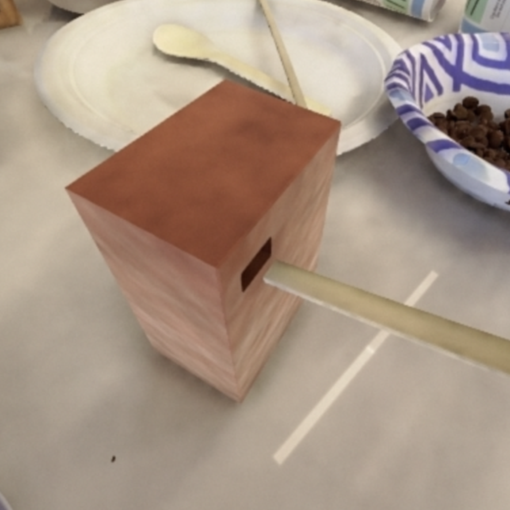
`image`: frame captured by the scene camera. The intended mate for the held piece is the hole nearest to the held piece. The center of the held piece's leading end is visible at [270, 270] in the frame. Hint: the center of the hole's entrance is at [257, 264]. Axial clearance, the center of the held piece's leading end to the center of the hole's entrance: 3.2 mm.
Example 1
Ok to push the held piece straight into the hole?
No. Swing the held piece's tail end 8° toward the bottom of the picture and 19° further from the camera, pivoting on its leading end. Twist it 6° clockwise, as seen from its tail end. Then push it straight in.
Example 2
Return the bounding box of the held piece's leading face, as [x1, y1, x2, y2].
[262, 258, 278, 283]
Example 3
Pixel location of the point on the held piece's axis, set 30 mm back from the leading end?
[408, 314]
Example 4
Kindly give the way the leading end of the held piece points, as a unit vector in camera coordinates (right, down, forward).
[-0.83, -0.16, 0.53]
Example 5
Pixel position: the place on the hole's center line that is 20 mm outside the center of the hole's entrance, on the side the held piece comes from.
[342, 307]
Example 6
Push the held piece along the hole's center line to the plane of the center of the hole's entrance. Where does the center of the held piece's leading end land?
[257, 264]
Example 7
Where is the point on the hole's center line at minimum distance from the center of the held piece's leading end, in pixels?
[269, 270]
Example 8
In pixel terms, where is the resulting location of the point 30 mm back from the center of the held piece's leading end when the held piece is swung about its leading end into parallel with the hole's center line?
[404, 339]
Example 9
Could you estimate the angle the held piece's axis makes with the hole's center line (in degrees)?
20°
